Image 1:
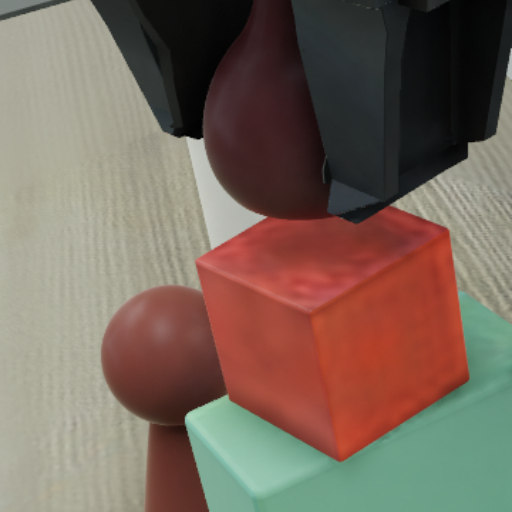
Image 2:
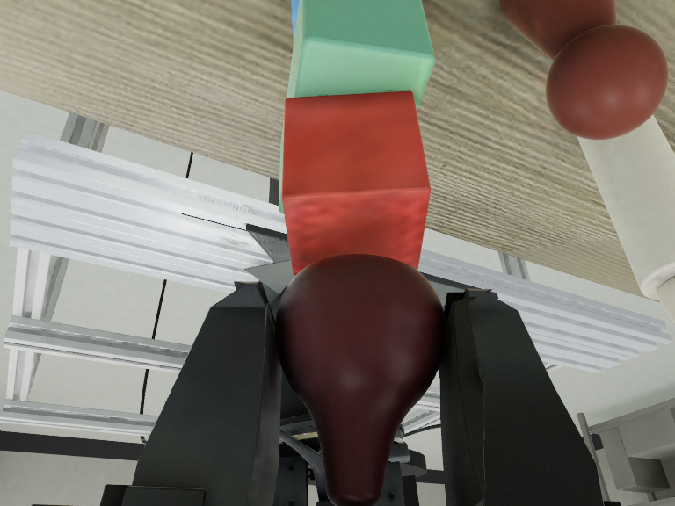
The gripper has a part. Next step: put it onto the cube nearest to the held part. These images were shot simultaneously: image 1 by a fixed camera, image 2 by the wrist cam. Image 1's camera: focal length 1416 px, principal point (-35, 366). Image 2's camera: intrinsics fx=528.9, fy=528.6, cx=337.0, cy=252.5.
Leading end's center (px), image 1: (316, 172)
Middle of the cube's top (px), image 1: (317, 241)
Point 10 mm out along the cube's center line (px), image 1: (307, 186)
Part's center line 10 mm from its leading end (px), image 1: (310, 116)
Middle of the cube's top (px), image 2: (356, 239)
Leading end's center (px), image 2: (361, 290)
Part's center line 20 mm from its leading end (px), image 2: (357, 385)
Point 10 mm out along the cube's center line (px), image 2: (359, 279)
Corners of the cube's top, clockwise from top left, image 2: (280, 196), (436, 190), (418, 274), (292, 278)
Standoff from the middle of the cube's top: 11.3 mm
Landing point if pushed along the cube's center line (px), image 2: (357, 245)
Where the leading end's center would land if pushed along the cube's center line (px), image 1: (327, 234)
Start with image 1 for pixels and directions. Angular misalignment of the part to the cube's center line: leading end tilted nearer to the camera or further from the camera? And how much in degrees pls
4° further
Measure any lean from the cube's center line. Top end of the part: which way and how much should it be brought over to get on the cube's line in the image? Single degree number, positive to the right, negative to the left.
-4°
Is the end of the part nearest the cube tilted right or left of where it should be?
left
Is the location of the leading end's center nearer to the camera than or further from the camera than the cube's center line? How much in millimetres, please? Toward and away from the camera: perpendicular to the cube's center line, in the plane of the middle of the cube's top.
1.5 mm further
